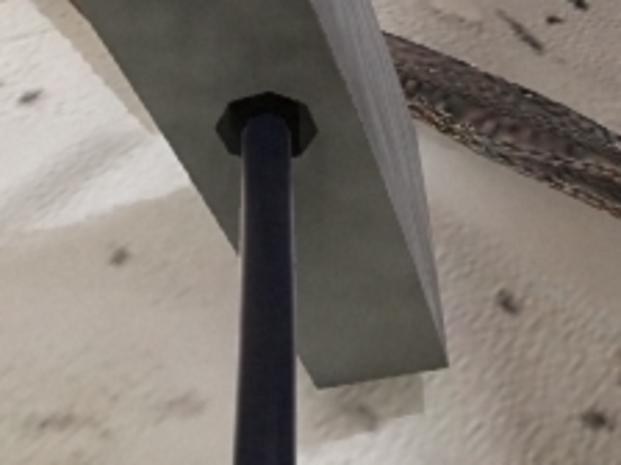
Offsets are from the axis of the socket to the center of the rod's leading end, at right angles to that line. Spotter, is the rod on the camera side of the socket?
Yes

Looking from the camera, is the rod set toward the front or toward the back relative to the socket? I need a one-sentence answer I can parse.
It is set toward the front.

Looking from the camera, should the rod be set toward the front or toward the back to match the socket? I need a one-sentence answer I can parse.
It should be set toward the back.

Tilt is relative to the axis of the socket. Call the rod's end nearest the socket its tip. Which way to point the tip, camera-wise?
Toward the camera.

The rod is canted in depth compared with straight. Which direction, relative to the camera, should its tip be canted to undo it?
Toward the camera

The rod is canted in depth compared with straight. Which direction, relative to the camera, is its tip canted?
Away from the camera
